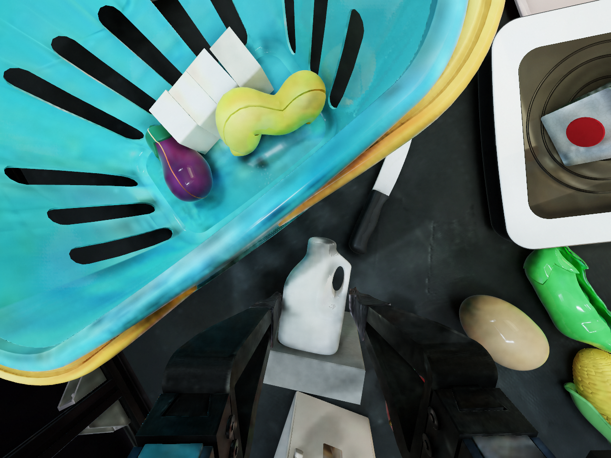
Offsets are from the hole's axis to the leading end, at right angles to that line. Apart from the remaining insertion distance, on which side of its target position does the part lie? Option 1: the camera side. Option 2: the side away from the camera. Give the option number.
1
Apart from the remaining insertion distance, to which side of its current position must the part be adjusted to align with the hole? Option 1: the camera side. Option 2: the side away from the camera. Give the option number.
2
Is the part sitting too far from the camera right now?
No
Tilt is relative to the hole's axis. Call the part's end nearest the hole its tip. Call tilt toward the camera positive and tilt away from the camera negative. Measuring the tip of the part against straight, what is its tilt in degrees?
-5°
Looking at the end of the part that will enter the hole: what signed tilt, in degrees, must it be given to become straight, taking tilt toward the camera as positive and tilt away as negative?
5°
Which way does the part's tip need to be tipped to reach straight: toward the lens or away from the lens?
Toward the lens, by 5°.
